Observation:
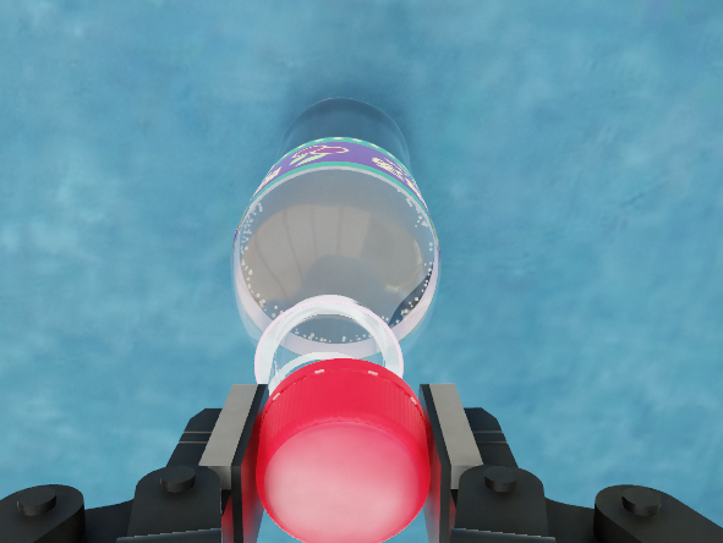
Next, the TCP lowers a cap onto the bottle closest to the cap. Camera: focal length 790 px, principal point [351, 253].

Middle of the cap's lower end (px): [343, 427]
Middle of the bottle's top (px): [326, 406]
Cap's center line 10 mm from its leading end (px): [343, 461]
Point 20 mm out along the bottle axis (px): [321, 464]
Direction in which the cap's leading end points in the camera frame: [-0.01, -0.40, 0.92]
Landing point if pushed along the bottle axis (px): [344, 397]
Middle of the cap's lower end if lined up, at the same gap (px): [323, 437]
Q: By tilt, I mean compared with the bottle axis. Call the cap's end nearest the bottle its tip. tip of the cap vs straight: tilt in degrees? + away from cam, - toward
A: -4°
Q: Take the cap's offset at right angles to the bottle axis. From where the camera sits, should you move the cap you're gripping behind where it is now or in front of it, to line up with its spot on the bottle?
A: Behind
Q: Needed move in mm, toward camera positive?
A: -2.3 mm
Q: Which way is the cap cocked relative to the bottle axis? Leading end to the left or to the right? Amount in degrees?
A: 1° left
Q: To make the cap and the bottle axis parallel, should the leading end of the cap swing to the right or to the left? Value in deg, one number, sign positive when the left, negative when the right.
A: -1
